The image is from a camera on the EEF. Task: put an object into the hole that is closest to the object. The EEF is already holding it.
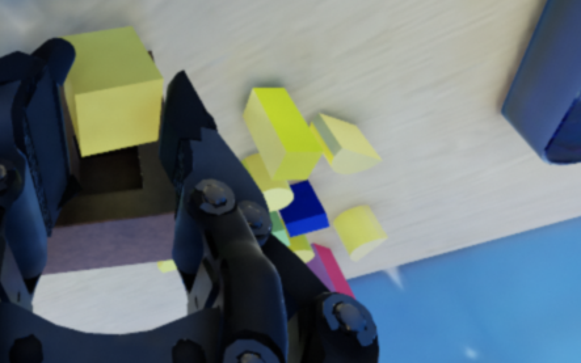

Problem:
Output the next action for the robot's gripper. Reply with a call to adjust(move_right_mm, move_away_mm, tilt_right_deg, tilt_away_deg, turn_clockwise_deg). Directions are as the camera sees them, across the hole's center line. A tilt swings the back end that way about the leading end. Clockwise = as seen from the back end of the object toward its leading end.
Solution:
adjust(-4.7, 0.3, -7, 2, 12)

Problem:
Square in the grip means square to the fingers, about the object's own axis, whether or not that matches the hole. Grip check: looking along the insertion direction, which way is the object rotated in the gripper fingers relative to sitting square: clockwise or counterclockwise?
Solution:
Counterclockwise

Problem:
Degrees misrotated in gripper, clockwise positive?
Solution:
-17°

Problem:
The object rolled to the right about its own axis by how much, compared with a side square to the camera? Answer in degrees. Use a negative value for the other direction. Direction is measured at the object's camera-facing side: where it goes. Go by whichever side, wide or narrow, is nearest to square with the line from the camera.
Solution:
14
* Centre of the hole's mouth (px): [105, 159]
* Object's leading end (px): [108, 117]
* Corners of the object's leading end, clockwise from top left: [65, 97], [130, 84], [157, 140], [81, 157]
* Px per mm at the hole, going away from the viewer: 1.9
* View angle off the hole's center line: 40 degrees
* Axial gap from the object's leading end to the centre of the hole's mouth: 24.2 mm
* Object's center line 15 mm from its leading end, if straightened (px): [102, 87]
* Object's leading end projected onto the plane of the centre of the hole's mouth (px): [116, 158]
